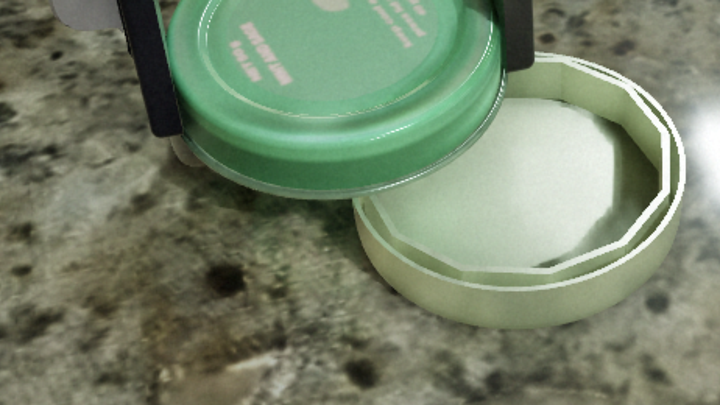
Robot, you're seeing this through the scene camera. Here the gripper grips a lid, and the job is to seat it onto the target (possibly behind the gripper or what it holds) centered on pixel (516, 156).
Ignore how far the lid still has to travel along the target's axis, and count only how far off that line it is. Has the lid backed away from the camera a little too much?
Yes

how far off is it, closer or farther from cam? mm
farther, 27.5 mm

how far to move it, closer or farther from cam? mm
closer, 27.5 mm

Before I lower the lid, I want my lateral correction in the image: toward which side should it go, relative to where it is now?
The right.
